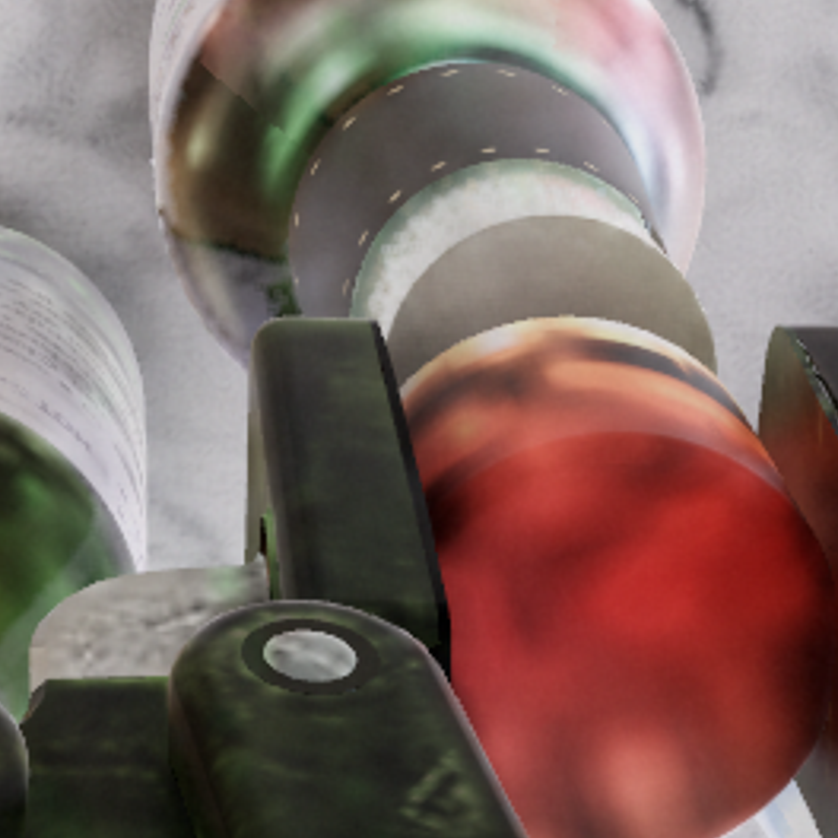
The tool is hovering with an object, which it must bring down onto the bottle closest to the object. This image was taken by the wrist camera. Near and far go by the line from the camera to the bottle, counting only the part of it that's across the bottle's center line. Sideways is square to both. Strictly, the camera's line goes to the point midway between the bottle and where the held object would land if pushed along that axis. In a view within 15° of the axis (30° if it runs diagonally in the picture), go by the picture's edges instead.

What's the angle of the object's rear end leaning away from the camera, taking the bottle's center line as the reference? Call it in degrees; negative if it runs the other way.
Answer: 4.2

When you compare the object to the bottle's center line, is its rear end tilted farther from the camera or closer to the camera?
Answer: Farther

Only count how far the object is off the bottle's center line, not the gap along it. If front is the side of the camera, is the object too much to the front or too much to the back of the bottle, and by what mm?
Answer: Too much to the back, 4 mm.
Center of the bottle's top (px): [549, 381]
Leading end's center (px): [555, 519]
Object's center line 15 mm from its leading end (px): [601, 617]
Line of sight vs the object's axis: 22.4°
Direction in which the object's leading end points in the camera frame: [-0.04, -0.27, 0.96]
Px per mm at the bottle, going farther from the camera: 15.5
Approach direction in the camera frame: [-0.01, -0.20, 0.98]
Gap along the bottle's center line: 13 mm
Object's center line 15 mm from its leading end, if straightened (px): [594, 598]
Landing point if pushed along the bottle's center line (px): [526, 460]
